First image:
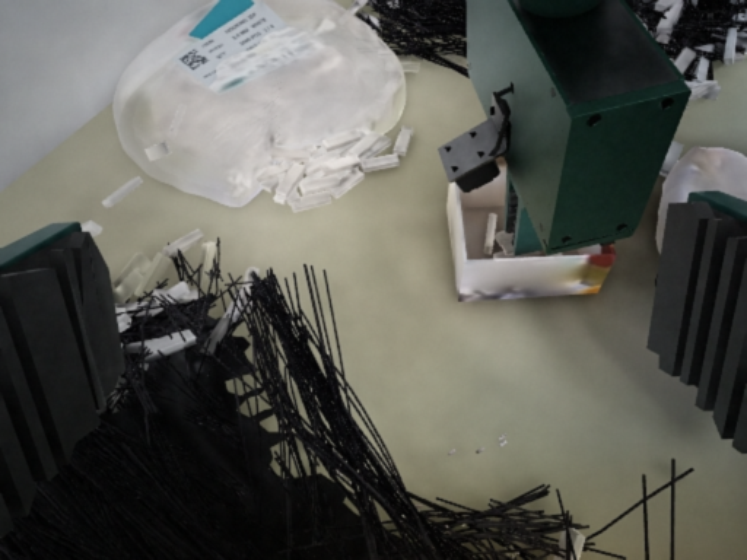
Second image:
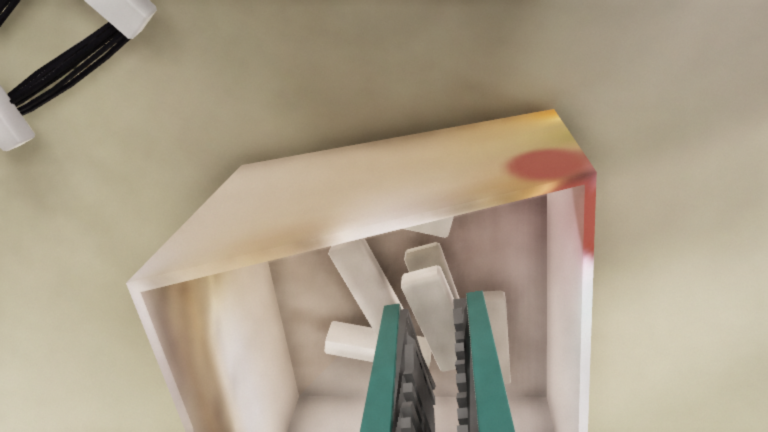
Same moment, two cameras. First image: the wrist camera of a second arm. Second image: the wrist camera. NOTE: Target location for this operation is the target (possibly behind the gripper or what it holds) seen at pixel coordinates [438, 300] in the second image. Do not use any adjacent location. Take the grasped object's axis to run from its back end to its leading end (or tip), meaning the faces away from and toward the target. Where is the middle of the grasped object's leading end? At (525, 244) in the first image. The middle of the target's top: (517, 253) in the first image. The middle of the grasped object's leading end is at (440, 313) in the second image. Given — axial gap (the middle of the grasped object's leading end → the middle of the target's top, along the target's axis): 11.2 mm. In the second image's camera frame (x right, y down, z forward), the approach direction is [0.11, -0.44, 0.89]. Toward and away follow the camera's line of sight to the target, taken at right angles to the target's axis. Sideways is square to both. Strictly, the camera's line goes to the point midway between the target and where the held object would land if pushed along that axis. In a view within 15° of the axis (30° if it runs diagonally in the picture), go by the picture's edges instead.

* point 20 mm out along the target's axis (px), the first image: (521, 235)
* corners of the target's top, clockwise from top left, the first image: (493, 252), (534, 242), (541, 253), (499, 264)
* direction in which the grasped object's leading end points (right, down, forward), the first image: [0.13, 0.55, 0.82]
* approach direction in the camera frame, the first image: [0.05, 0.57, 0.82]
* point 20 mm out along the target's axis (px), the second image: (436, 346)
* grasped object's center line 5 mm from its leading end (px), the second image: (440, 326)
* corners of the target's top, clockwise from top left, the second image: (402, 258), (438, 249), (471, 339), (437, 346)
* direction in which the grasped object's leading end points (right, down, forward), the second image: [0.09, -0.52, 0.85]
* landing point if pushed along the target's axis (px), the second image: (440, 289)
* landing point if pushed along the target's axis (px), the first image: (522, 254)
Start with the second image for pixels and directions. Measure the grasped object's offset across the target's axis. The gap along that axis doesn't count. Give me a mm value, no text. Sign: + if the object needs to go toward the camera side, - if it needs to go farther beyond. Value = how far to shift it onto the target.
-3.7
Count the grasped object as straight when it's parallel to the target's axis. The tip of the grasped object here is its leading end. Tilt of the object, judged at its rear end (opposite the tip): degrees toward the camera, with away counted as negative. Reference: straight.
-5°
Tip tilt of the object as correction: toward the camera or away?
As correction, the tip should be tilted 5° away from the camera.
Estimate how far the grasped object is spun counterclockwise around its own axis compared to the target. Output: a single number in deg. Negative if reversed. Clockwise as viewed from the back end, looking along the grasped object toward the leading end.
+1
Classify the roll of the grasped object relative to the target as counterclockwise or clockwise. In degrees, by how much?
1° counterclockwise
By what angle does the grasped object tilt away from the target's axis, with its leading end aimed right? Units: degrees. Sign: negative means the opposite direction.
-1
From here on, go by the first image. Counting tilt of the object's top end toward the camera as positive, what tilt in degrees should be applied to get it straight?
-2°
